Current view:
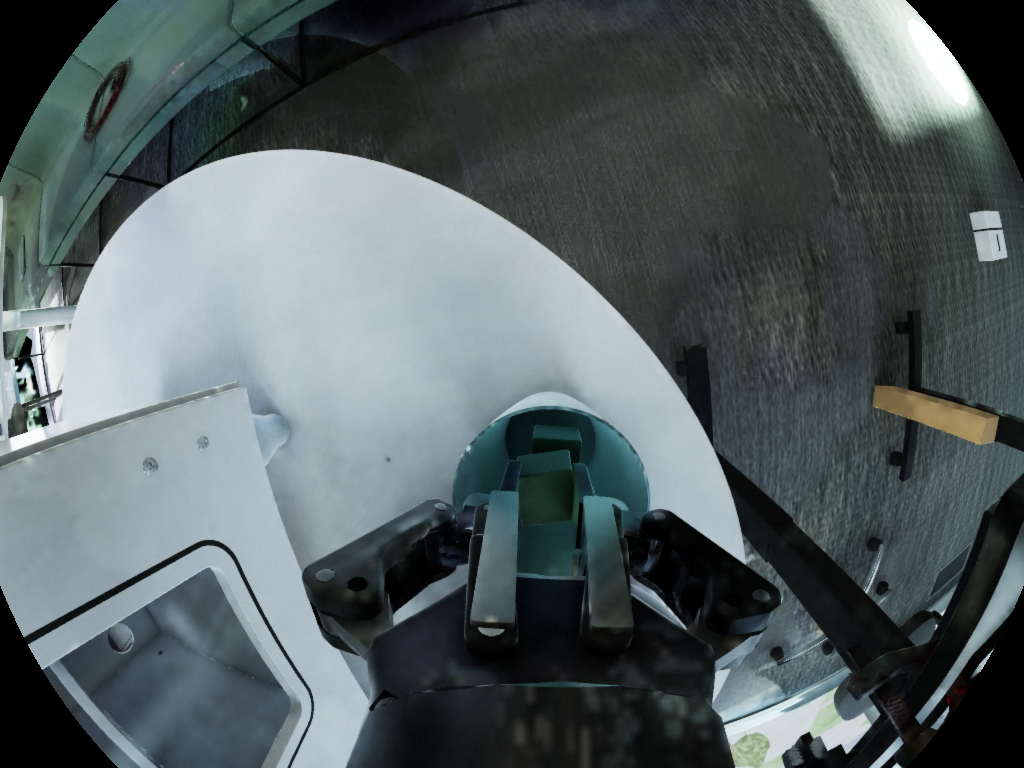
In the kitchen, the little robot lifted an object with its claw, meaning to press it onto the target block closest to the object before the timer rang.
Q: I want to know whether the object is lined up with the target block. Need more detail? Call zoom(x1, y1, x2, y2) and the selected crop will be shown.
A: zoom(480, 420, 600, 540)
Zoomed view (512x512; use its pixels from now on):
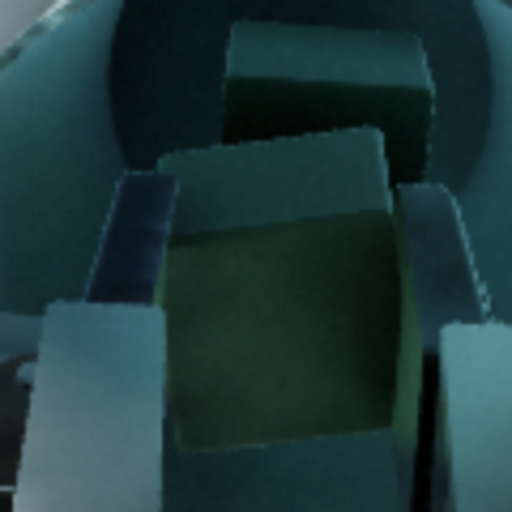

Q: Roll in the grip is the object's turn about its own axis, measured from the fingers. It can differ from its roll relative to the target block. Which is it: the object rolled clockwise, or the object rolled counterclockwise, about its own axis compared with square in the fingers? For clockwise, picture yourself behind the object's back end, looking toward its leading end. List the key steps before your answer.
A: Across its leading end, its midline runs from (175, 252) to (393, 223)
Square in the fingers, that would run from (174, 230) to (393, 245)
So it's rolled about 12° counterclockwise
Final answer: counterclockwise

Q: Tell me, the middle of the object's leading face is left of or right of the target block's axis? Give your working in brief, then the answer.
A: Leading end at (283, 238), target block at (321, 182)
Gap along the axis ≈ 10.9 mm
Pushed straight on, it lands at (284, 202)
Its miss has a component of 37.7 px left
Scale that way ≈ 8.24 px/mm
Offset = 37.7 / 8.24 = 4.6 mm
Final answer: left

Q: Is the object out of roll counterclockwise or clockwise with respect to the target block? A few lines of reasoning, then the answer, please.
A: Across its leading end, its midline runs from (175, 252) to (393, 223)
Matched to the target block, that would run from (174, 229) to (393, 246)
So it's rolled about 13° counterclockwise
Final answer: counterclockwise

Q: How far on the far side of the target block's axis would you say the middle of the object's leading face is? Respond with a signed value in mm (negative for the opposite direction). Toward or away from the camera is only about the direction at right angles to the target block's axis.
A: 2.5

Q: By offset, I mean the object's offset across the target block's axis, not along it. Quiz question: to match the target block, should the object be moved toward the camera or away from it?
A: Toward it

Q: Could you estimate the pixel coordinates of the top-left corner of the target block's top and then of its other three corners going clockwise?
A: (224, 75), (437, 90), (414, 284), (208, 269)

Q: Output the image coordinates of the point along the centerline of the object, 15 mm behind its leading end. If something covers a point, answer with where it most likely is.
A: (282, 296)

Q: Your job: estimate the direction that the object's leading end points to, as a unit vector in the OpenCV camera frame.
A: [0.09, -0.18, 0.98]

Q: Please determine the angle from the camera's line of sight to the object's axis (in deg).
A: 24

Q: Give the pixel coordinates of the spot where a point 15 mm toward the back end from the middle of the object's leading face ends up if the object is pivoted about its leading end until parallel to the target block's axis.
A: (283, 294)

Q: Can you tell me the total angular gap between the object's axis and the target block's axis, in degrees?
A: 1
